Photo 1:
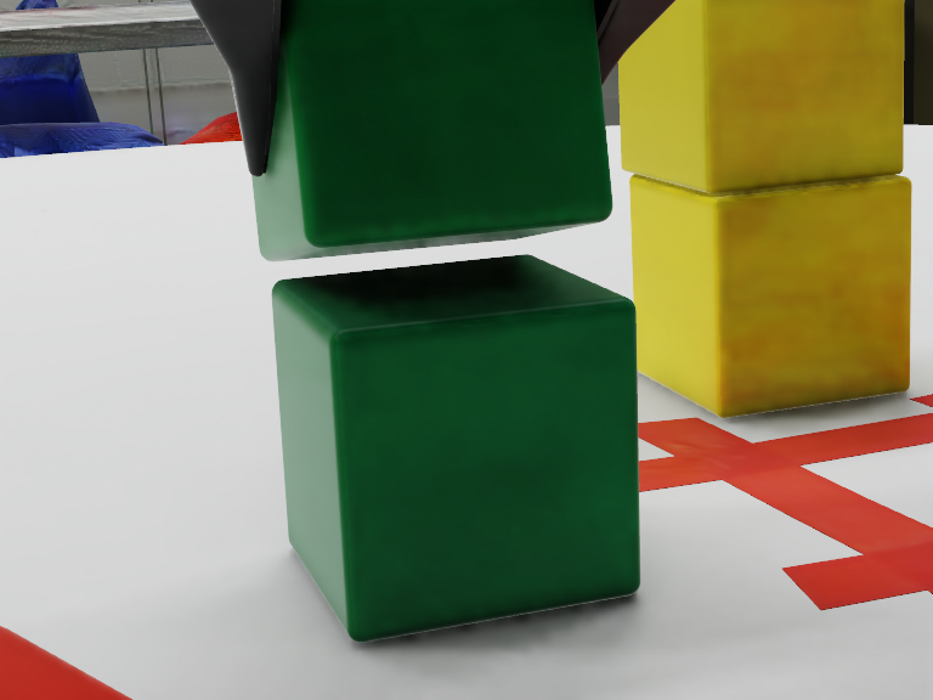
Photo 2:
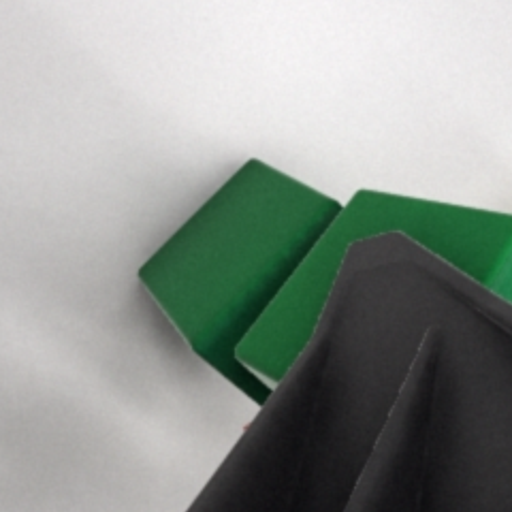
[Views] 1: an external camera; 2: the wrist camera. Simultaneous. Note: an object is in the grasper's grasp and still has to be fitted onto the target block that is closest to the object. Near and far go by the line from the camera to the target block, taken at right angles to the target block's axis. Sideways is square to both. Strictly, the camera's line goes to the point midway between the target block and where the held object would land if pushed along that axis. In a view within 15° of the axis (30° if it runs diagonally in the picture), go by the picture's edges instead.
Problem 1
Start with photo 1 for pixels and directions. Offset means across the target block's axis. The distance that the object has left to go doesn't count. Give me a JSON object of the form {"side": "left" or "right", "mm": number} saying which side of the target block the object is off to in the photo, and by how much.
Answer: {"side": "left", "mm": 2.1}

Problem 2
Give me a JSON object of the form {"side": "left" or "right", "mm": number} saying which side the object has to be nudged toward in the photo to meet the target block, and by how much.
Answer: {"side": "right", "mm": 2.1}

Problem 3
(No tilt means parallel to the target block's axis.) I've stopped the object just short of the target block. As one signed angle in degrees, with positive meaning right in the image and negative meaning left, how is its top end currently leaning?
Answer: -3°

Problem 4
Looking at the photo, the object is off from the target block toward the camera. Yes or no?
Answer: No

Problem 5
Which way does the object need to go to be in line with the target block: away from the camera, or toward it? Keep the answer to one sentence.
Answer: It needs to go toward the camera.

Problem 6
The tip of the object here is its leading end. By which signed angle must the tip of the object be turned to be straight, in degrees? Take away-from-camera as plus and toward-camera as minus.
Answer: +12°
